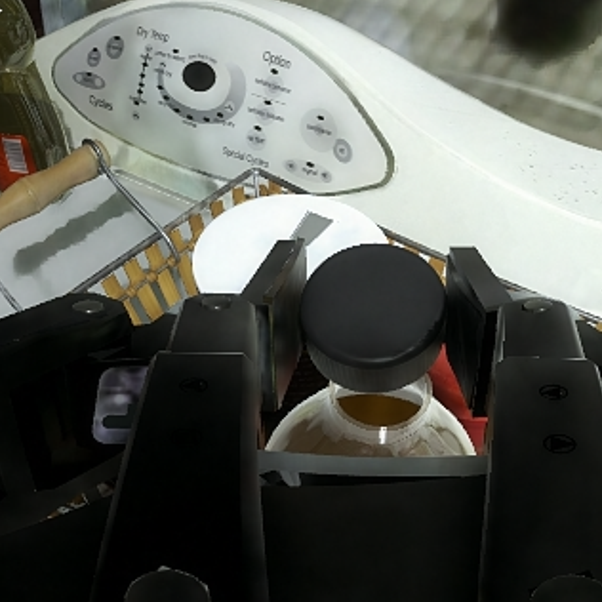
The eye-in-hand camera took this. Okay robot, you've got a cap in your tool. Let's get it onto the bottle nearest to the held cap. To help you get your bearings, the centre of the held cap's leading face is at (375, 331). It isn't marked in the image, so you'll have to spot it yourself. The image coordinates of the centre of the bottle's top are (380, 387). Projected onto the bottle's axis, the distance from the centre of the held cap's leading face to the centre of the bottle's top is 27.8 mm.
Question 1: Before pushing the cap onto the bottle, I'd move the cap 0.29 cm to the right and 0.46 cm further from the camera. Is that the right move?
Not yet. Tilt the cap's back end 3° to the right and 12° further from the camera, pivoting on its bottom. Then make that move, and slide it straight on.
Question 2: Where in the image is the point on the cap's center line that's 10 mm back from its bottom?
(374, 307)
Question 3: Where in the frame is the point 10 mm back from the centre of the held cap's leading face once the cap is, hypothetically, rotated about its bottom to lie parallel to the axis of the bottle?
(378, 299)
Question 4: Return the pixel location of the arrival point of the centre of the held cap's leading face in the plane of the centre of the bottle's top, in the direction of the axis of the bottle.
(367, 400)
